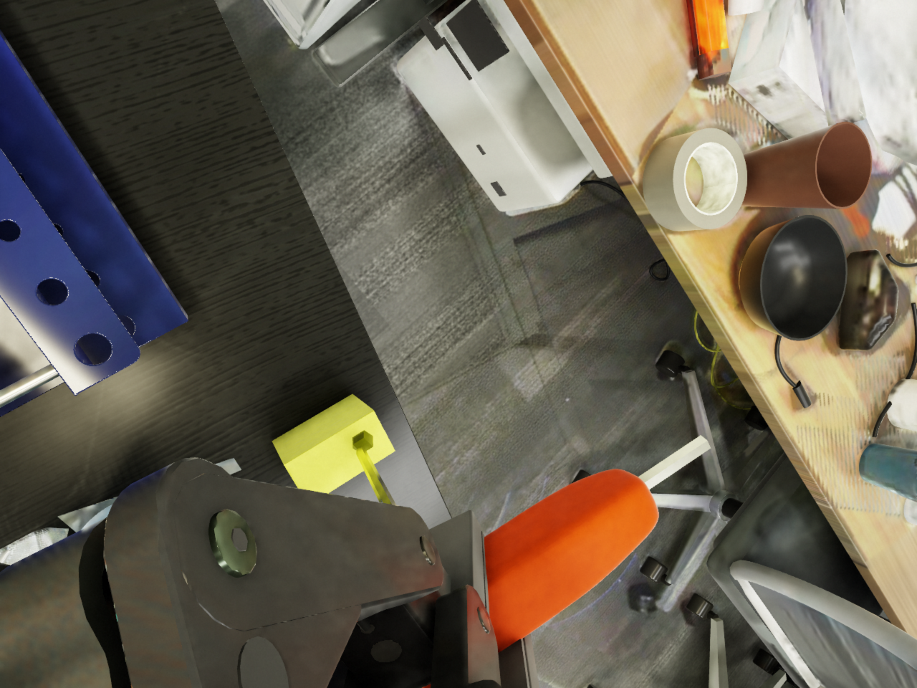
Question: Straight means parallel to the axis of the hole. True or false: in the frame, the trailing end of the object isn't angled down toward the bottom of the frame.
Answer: True

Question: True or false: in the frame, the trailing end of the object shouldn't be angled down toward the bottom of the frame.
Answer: False

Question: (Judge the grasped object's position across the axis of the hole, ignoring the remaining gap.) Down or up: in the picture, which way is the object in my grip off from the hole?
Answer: down

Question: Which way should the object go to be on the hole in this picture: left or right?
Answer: right

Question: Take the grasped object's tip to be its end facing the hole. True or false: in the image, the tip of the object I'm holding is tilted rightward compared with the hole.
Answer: True

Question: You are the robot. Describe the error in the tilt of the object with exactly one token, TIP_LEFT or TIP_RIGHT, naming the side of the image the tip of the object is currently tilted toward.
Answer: TIP_RIGHT

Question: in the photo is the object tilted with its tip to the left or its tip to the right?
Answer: right
